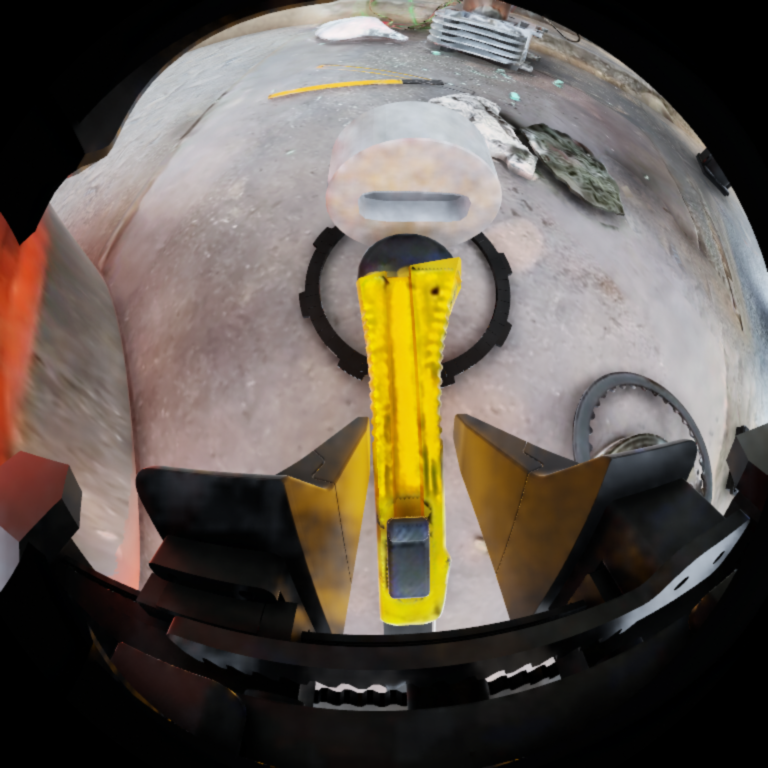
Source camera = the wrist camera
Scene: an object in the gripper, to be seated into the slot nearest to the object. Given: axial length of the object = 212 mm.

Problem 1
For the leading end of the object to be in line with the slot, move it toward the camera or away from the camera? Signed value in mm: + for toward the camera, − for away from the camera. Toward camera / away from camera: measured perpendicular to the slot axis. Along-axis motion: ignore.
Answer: +20.5

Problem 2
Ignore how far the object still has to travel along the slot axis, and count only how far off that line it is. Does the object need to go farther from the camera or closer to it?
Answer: Closer to the camera, by 20.5 mm.

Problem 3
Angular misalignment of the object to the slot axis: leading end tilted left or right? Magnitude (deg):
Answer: 1 deg left

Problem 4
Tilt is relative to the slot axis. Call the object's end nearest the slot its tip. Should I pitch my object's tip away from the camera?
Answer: No.

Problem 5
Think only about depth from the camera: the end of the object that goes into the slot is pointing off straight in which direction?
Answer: Away from the camera
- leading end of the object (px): (405, 238)
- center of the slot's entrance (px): (414, 207)
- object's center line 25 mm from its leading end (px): (409, 284)
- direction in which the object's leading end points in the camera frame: [-0.03, -0.97, 0.23]
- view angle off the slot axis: 48 deg
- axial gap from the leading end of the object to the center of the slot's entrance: 0.5 mm
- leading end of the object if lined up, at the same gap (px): (414, 208)
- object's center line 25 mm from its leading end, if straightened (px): (408, 287)
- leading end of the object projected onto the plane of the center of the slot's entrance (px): (405, 237)
